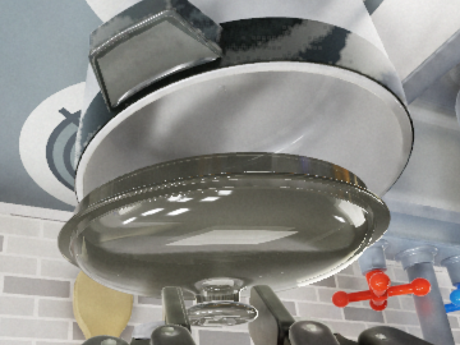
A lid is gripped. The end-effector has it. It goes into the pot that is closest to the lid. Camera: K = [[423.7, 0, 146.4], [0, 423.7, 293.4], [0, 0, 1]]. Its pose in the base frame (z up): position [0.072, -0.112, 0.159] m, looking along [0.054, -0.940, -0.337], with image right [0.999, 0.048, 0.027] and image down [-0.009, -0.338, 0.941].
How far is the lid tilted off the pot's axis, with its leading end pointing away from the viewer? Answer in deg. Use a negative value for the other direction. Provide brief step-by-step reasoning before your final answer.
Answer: If it were straight, the lid would be seen about 62° from end-on
It's seen about 69° from end-on
Its back end leans 69 - 62 = 7° away from the viewer, so its leading end points toward the viewer
Answer: -7
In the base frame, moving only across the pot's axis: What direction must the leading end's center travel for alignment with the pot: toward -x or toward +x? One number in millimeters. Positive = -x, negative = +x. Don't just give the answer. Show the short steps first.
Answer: Move to the right ≈ 9.1 mm, along [0.97, 0.26, 0.00]
Move away from the viewer ≈ -4.6 mm, along [0.26, -0.97, 0.00]
x: 9.1 × 0.97 + -4.6 × 0.26 = 7.6 mm
Answer: -7.6
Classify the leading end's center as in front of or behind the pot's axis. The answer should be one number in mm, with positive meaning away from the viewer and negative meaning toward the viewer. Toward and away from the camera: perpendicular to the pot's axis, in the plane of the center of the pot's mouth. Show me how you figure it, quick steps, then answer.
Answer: Leading end at [213, 225], pot at [233, 195]
Gap along the axis ≈ 10.0 mm
Pushed straight in, it lands at [211, 204]
Its miss has a component of 6.0 px away from the viewer
Scale that way ≈ 1.31 px/mm
Offset = 6.0 / 1.31 = 4.6 mm
Answer: 4.6
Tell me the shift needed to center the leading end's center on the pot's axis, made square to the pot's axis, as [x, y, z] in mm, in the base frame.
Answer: [7.5, 6.8, 0.0]
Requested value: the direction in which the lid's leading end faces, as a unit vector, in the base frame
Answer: [0.00, 0.13, -0.99]
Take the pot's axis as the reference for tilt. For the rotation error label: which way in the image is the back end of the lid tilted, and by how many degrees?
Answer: Left, 2°
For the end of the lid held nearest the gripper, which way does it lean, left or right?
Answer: left
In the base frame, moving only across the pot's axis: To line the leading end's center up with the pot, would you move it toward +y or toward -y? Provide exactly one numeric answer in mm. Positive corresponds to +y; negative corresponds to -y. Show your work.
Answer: Move to the right ≈ 9.1 mm, along [0.97, 0.26, 0.00]
Move away from the viewer ≈ -4.6 mm, along [0.26, -0.97, 0.00]
y: 9.1 × 0.26 + -4.6 × -0.97 = 6.8 mm
Answer: 6.8
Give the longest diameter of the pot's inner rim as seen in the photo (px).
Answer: 323
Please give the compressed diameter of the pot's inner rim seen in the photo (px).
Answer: 177
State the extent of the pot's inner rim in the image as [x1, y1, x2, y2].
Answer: [84, 71, 403, 257]
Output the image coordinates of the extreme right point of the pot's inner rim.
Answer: [395, 172]
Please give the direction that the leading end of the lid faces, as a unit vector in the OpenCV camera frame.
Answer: [-0.02, -0.98, 0.21]
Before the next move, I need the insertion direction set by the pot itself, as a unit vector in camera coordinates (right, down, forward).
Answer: [-0.03, -0.94, 0.34]
